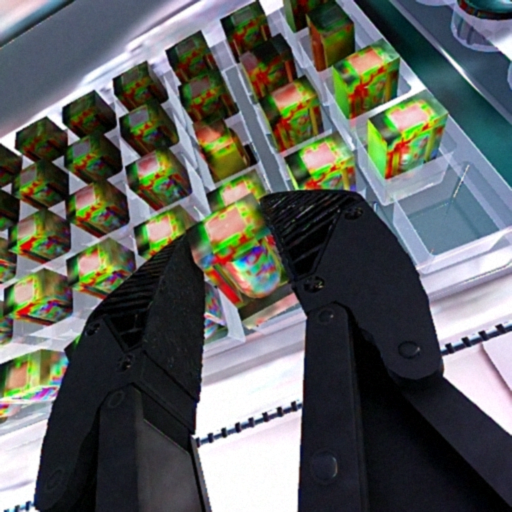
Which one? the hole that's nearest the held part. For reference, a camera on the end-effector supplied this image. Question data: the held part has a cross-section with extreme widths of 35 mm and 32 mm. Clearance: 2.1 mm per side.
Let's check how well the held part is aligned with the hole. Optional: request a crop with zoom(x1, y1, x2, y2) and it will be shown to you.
zoom(190, 200, 410, 420)
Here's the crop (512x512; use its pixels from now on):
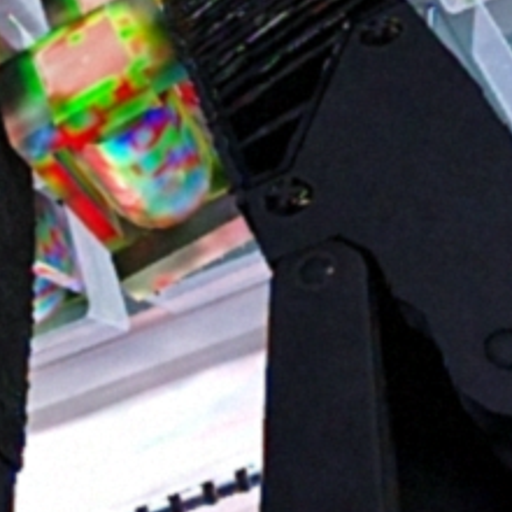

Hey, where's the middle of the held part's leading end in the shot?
(184, 210)

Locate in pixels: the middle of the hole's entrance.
(182, 188)

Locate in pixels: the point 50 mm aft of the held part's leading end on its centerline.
(85, 67)

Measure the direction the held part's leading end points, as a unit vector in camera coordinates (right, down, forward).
[0.37, 0.57, 0.74]

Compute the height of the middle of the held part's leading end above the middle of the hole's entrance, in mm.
5.6 mm

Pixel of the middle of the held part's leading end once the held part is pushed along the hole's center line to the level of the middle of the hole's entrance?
(191, 217)

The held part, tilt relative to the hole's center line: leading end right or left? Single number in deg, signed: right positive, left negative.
4

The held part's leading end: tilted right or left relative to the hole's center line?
Right

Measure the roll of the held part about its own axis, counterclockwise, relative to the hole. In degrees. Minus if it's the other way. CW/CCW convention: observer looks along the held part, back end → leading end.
9

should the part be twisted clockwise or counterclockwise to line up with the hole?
clockwise

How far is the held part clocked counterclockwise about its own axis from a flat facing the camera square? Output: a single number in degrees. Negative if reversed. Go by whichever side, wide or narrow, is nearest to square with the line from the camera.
-7

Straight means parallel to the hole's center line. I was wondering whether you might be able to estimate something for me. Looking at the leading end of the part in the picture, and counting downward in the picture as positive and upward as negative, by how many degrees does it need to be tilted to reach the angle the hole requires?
-14°

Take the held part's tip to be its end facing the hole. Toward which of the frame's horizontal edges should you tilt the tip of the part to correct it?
Toward the top edge

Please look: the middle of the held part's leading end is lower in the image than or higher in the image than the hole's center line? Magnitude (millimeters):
Lower, 7.1 mm

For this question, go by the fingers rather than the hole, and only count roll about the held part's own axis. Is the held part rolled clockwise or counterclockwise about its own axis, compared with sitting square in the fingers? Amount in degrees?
Counterclockwise, 8 degrees
